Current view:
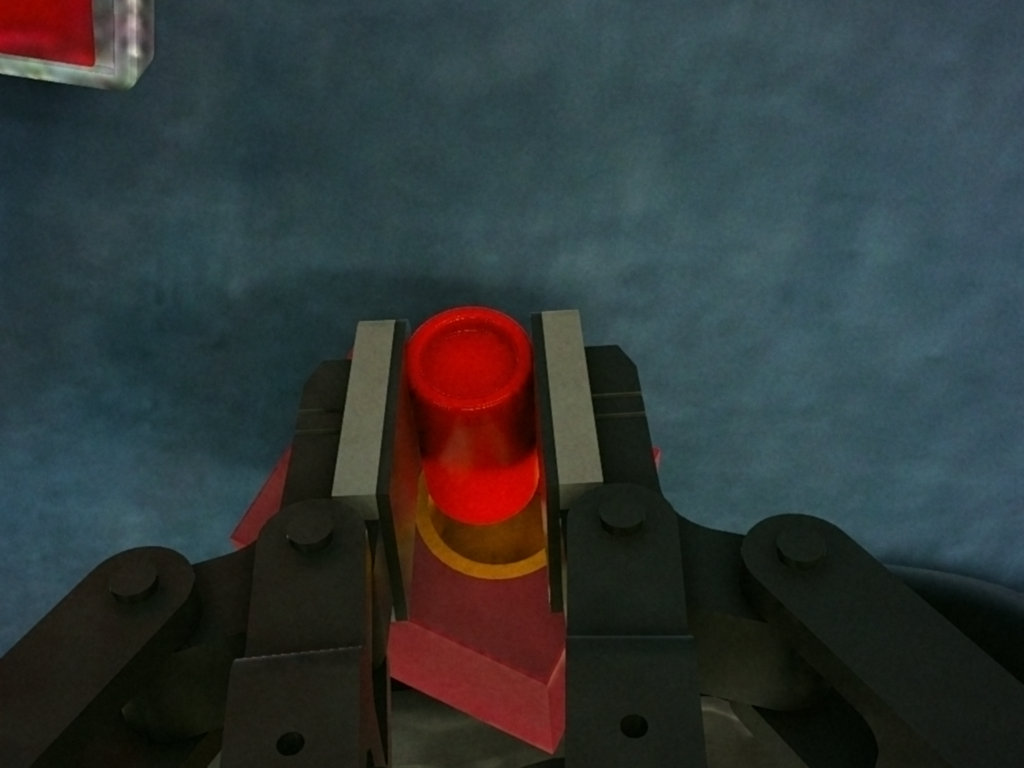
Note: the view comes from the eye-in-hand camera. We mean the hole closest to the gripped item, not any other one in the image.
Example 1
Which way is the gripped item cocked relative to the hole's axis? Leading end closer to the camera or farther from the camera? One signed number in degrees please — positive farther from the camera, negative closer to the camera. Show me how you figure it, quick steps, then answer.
Leading end at x=482, y=476
30 mm back along its center line: x=468, y=359
If it were straight, that would be at x=466, y=374
The difference has a component of 14.3 px farther from the camera
At about 6.35 px/mm, that's 14.3 / 6.35 = 2.3 mm
Its tail end leans asin(2.3 / 30) = 4° that way, so its leading end points closer to the camera
So: -4
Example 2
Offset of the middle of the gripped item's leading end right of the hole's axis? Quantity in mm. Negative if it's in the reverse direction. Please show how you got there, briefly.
Leading end at x=482, y=476, hole at x=498, y=499
Gap along the axis ≈ 9.0 mm
Pushed straight in, it lands at x=486, y=501
Its miss has a component of 12.1 px left
Scale that way ≈ 6.25 px/mm
Offset = 12.1 / 6.25 = 1.9 mm
So: -1.9
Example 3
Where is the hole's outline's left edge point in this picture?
x=428, y=509
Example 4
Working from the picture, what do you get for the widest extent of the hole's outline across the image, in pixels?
141
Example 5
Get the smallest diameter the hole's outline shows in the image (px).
126
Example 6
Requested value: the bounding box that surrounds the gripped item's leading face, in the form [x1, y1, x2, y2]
[426, 428, 538, 525]
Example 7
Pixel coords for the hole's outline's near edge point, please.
x=508, y=564
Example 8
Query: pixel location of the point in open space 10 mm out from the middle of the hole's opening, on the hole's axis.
x=494, y=470
